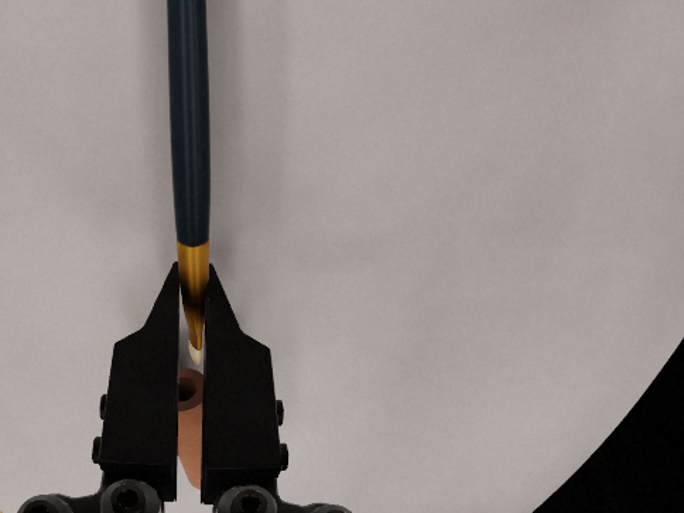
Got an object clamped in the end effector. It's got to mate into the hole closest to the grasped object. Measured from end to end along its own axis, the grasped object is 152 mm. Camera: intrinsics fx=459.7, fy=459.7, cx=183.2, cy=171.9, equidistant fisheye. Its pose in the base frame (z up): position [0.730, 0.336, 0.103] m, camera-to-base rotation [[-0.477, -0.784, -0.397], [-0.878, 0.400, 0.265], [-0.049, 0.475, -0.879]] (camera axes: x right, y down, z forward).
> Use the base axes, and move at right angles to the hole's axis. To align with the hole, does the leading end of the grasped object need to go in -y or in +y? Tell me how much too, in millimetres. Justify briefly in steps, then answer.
Move right ≈ -5.8 mm, along [-0.32, -0.92, -0.24]
Move away from the camera ≈ -6.6 mm, along [0.08, 0.23, -0.97]
y: -5.8 × -0.92 + -6.6 × 0.23 = 3.8 mm
Answer: 3.8 mm +y
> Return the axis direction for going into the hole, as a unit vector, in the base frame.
[-0.94, 0.33, 0.00]
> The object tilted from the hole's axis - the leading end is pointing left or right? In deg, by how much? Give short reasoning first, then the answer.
Leading end at (195, 361)
50 mm back along its center line: (192, 215)
If it were straight, that would be at (162, 218)
The difference has a component of 30.2 px right
At about 4.57 px/mm, that's 30.2 / 4.57 = 6.6 mm
Its back end leans asin(6.6 / 50) = 8° that way, so its leading end points left
Answer: 8° left
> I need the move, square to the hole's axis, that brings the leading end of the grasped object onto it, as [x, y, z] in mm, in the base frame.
[1.3, 3.8, 7.8]
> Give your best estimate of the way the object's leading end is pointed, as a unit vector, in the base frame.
[-0.89, 0.45, 0.01]
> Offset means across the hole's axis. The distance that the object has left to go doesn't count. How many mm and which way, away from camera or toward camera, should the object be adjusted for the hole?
6.6 mm toward the camera.
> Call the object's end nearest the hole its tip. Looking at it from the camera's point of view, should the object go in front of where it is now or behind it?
front
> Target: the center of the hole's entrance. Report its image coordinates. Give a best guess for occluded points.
(181, 389)
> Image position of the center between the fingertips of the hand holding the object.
(195, 263)
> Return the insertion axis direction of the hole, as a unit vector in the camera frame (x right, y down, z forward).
[0.16, 0.87, 0.46]
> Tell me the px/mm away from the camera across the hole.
2.8
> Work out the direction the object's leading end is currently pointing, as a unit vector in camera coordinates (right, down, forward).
[0.03, 0.89, 0.46]
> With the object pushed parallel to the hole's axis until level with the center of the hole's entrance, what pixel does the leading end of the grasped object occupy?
(196, 366)
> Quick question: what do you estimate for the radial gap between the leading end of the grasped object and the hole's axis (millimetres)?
8.8
